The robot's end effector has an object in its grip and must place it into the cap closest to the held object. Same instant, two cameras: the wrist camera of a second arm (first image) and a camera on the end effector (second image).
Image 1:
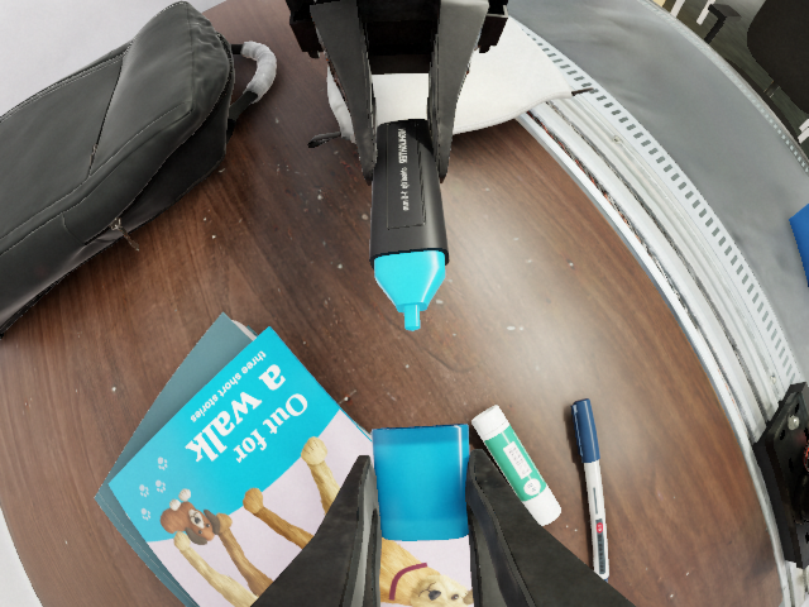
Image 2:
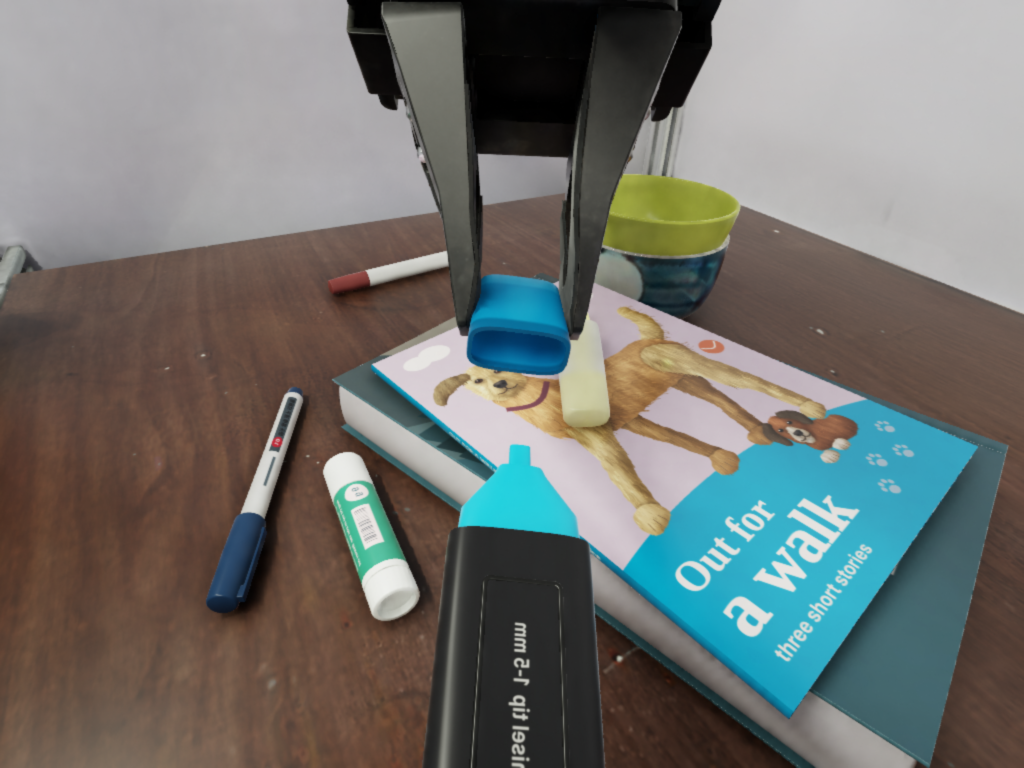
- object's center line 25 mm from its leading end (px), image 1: (409, 262)
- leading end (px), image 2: (519, 445)
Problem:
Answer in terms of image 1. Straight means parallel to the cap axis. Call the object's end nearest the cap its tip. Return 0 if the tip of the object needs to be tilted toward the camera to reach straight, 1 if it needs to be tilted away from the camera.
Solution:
1
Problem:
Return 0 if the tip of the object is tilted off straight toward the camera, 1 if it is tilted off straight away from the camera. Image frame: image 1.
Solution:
0
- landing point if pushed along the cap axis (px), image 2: (519, 369)
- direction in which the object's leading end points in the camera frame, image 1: [0.03, 0.90, -0.43]
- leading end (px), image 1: (412, 330)
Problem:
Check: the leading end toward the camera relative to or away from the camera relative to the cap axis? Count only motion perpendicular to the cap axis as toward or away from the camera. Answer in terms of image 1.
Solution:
away
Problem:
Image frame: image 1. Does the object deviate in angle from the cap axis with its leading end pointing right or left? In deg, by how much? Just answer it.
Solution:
1° left
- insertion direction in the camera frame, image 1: [0.05, 0.95, -0.30]
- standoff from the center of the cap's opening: 29 mm
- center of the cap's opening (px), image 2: (518, 351)
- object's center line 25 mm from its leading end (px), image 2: (517, 546)
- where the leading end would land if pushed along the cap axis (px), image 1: (417, 426)
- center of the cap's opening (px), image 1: (420, 427)
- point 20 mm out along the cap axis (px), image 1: (416, 357)
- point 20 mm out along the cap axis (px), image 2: (518, 399)
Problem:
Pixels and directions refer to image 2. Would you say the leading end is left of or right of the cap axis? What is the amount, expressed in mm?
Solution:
0 mm
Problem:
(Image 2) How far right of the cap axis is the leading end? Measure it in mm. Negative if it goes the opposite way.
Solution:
0
